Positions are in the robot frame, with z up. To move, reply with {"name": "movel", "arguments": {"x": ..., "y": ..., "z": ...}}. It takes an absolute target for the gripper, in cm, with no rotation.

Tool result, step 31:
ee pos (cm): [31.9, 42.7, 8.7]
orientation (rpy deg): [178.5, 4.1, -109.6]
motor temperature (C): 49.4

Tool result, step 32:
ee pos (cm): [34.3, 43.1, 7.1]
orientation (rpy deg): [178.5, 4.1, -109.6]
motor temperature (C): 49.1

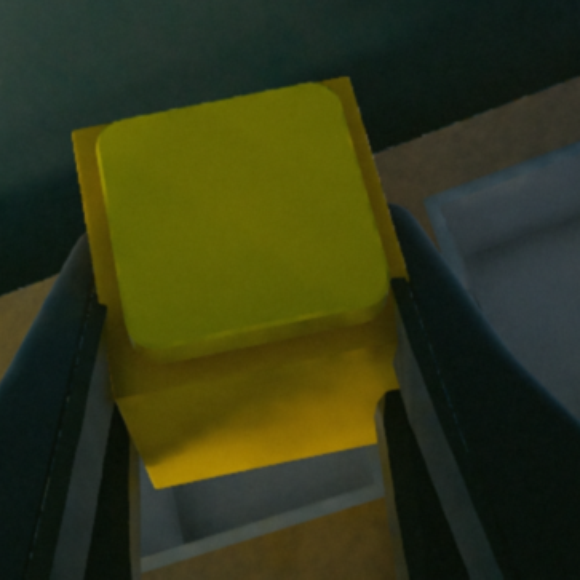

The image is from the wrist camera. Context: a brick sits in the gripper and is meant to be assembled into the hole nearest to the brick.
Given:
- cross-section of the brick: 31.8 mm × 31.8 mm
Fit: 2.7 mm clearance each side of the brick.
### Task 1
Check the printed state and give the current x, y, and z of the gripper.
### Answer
[34.3, 43.1, 7.1]
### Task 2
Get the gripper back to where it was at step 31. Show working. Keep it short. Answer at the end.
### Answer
Now at [34.3, 43.1, 7.1]
Move by [-2.4, -0.4, 1.6]
x: 34.3 - 2.4 = 31.9
y: 43.1 - 0.4 = 42.7
z: 7.1 + 1.6 = 8.7
Final answer: {"name": "movel", "arguments": {"x": 31.9, "y": 42.7, "z": 8.7}}
